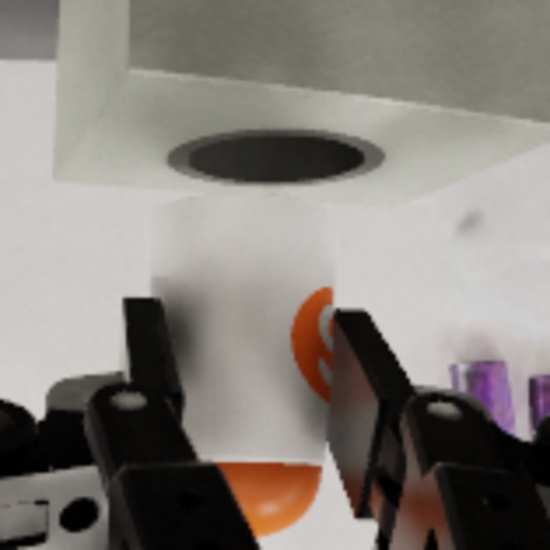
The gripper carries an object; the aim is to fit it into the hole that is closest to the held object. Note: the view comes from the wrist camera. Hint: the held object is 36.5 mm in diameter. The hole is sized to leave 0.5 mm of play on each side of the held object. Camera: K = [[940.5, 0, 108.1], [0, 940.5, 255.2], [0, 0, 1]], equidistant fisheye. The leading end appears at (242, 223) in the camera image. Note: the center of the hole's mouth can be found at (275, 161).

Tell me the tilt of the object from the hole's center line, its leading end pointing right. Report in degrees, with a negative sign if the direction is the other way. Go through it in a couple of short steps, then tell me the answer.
Leading end at (242, 223)
50 mm back along its center line: (237, 496)
If it were straight, that would be at (240, 495)
The difference has a component of 1.6 px left
At about 5.59 px/mm, that's 1.6 / 5.59 = 0.3 mm
Its tail end leans asin(0.3 / 50) = 0° that way
Answer: 0
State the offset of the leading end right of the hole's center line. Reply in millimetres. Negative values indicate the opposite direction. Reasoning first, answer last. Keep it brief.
Leading end at (242, 223), hole at (275, 161)
Gap along the axis ≈ 17.3 mm
Pushed straight in, it lands at (241, 134)
Its miss has a component of 33.7 px left
Scale that way ≈ 4.99 px/mm
Offset = 33.7 / 4.99 = 6.8 mm
Answer: -6.8
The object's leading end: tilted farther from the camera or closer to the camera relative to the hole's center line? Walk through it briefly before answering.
If it were straight, the object would be seen about 78° from end-on
It's seen about 73° from end-on
Its tail end leans 78 - 73 = 5° closer to the camera, so its leading end points farther from the camera
Answer: Farther
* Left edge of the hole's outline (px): (186, 162)
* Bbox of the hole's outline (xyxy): [186, 135, 365, 182]
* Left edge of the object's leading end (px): (144, 223)
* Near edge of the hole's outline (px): (277, 135)
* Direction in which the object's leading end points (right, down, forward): [0.04, -0.97, 0.25]
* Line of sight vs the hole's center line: 75°
